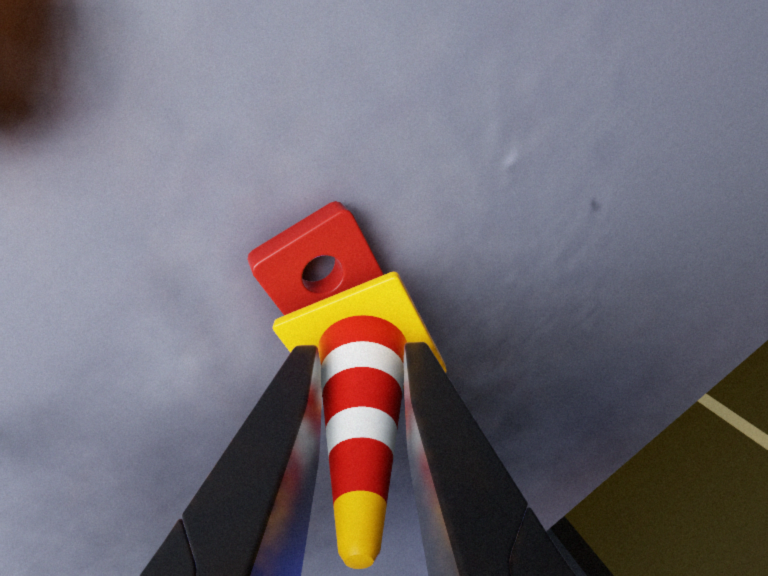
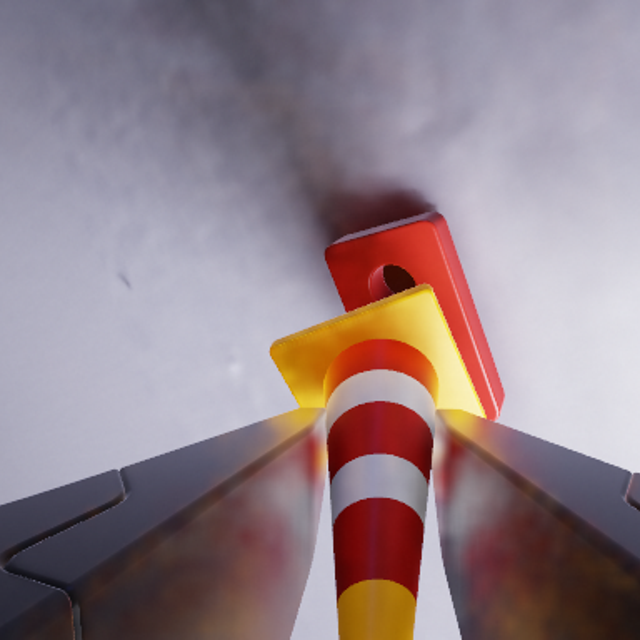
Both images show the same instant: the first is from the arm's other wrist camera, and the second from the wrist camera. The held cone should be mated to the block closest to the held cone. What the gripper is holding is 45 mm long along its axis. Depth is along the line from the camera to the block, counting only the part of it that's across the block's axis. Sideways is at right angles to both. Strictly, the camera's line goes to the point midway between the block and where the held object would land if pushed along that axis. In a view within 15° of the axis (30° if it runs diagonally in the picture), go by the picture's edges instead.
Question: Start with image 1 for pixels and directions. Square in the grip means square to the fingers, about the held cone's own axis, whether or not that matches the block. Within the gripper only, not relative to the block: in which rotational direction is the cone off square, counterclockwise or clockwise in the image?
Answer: Counterclockwise
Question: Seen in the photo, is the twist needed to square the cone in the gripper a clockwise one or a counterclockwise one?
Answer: It's a clockwise twist.
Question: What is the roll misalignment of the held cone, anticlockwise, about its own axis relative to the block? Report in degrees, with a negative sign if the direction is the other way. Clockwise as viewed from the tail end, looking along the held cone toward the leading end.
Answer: 0
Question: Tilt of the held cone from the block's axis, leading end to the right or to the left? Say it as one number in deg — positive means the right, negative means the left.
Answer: +21
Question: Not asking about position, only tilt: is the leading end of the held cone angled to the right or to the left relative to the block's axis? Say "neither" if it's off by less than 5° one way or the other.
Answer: right
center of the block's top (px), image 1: (341, 304)
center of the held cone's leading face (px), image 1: (363, 343)
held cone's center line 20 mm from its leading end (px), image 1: (361, 416)
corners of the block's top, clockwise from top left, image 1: (246, 270), (347, 206), (414, 331), (336, 383)
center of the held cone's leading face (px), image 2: (381, 379)
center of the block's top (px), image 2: (410, 334)
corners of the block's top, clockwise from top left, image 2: (319, 250), (431, 217), (504, 421), (392, 429)
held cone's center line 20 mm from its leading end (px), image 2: (379, 472)
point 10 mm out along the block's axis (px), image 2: (391, 360)
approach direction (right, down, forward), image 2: [0.36, -0.31, 0.88]
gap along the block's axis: 16 mm
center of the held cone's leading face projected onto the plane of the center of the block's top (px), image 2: (413, 334)
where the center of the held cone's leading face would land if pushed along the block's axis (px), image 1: (338, 306)
